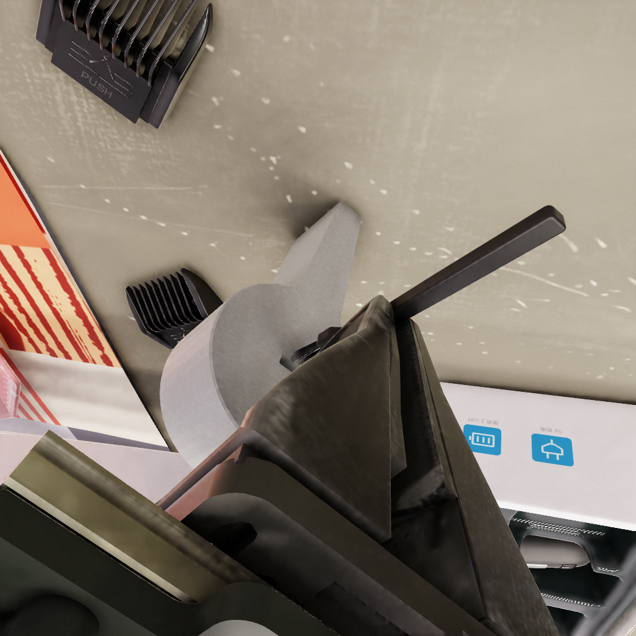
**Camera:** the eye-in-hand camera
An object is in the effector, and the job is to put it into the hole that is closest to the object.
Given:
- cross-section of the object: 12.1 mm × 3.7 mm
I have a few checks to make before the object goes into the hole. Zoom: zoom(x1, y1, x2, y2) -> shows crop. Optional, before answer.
zoom(250, 300, 350, 400)
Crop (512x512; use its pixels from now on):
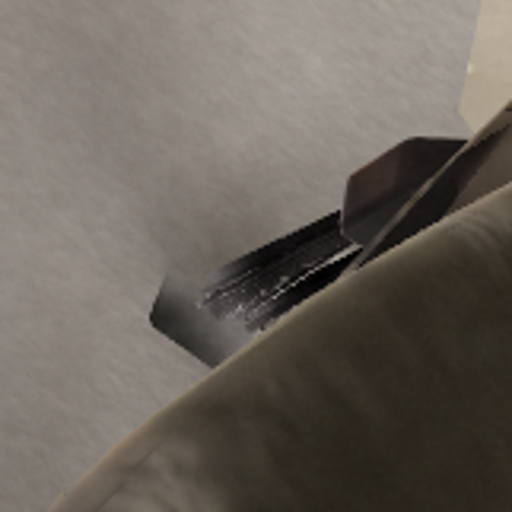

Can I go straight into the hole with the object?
No. Turn the object 10 degrees clockwise, as seen from its back end. Then guide it straight in.

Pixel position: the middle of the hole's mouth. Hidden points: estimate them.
[244, 354]

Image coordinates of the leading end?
[278, 338]

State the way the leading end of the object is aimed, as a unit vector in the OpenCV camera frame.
[-0.61, 0.41, 0.67]

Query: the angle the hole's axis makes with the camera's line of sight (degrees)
43

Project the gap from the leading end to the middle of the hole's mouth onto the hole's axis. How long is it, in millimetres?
2.9 mm

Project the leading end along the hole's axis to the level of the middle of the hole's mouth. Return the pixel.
[248, 356]
